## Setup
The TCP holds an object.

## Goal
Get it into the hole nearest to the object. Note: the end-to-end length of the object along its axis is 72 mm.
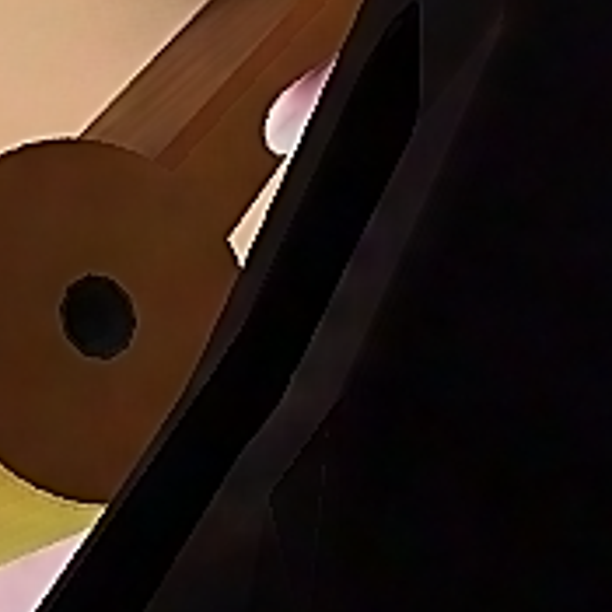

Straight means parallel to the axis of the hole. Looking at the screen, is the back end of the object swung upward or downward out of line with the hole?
upward
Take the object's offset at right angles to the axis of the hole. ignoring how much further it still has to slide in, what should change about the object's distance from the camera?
make it closer
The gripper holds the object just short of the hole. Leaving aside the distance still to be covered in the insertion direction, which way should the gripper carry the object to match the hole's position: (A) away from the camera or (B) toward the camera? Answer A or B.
B
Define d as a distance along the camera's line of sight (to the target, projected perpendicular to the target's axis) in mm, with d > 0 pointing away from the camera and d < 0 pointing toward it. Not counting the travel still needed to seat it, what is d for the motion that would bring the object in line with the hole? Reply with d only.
-7.2
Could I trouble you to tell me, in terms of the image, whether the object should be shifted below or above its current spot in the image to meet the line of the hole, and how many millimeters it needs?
Below, 4.8 mm
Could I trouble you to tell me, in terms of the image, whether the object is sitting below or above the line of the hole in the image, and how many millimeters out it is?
Above, 4.8 mm
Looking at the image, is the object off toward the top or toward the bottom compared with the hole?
It's off toward the top of the image.
